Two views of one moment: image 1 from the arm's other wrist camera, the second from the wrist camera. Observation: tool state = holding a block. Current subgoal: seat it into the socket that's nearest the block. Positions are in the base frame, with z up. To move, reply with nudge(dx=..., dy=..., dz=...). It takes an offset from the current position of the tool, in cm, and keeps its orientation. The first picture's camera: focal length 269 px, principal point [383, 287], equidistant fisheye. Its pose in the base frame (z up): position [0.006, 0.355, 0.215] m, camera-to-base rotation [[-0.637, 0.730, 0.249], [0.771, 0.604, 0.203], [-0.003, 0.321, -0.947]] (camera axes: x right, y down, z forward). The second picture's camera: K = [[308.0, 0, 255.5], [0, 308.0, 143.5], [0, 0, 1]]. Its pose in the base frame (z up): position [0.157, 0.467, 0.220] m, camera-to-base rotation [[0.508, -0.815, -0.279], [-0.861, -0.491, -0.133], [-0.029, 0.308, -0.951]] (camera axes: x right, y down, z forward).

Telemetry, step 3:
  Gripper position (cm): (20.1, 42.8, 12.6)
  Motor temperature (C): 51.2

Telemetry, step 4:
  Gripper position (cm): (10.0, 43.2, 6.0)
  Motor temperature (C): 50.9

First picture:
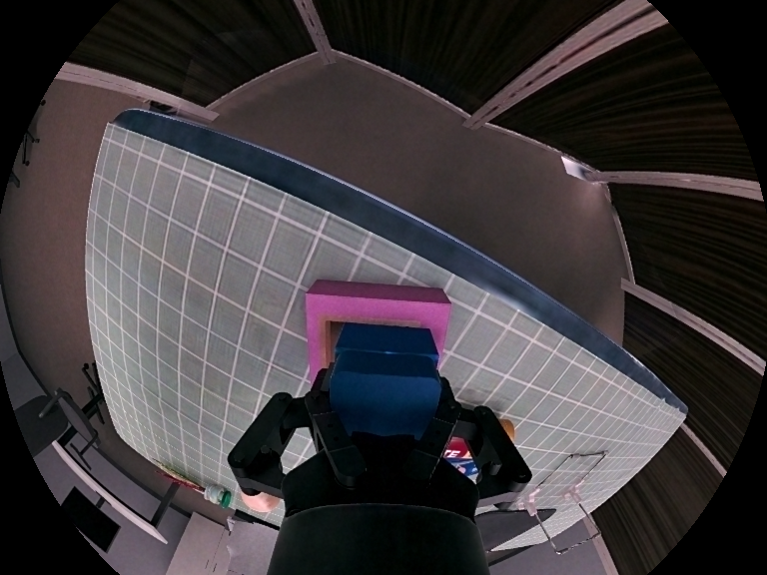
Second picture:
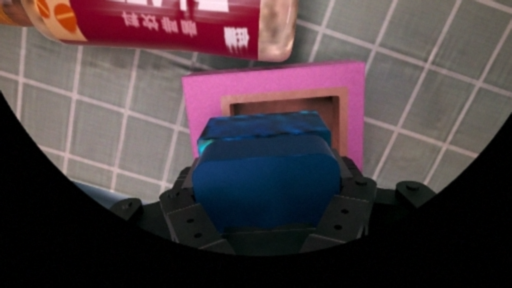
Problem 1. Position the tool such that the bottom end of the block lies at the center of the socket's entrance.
nudge(dx=1.1, dy=-0.8, dz=-0.7)
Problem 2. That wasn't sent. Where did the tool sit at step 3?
(20.1, 42.8, 12.6)
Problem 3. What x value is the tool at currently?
10.0 cm
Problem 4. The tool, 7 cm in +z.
nudge(dx=0.0, dy=0.0, dz=7.0)
